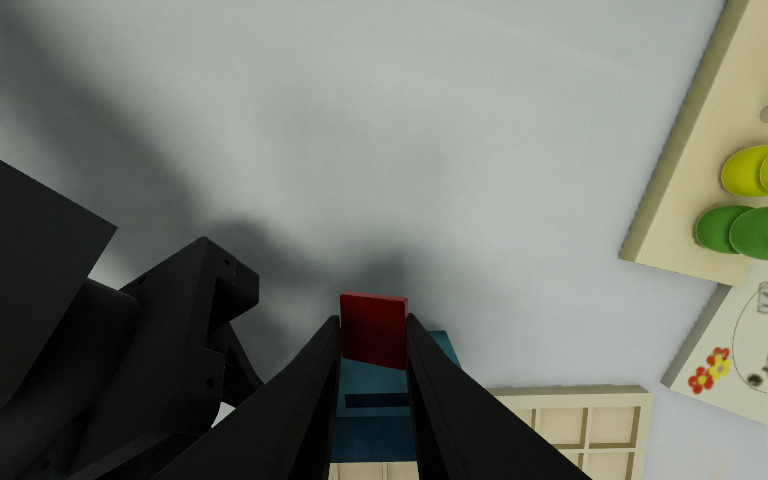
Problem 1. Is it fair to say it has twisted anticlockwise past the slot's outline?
No
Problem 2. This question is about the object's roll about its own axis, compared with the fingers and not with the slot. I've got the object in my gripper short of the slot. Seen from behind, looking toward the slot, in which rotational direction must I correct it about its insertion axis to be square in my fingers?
Counter-clockwise
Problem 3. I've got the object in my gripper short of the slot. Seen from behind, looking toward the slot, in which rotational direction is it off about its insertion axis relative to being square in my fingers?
Clockwise
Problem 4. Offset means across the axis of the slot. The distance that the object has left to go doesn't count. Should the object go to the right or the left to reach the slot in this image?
The right
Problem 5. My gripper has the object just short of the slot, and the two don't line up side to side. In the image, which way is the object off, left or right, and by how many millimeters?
Left, 1.6 mm
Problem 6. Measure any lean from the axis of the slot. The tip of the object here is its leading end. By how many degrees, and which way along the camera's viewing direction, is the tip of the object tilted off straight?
2° toward the camera
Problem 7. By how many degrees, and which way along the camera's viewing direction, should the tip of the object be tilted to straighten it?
2° away from the camera
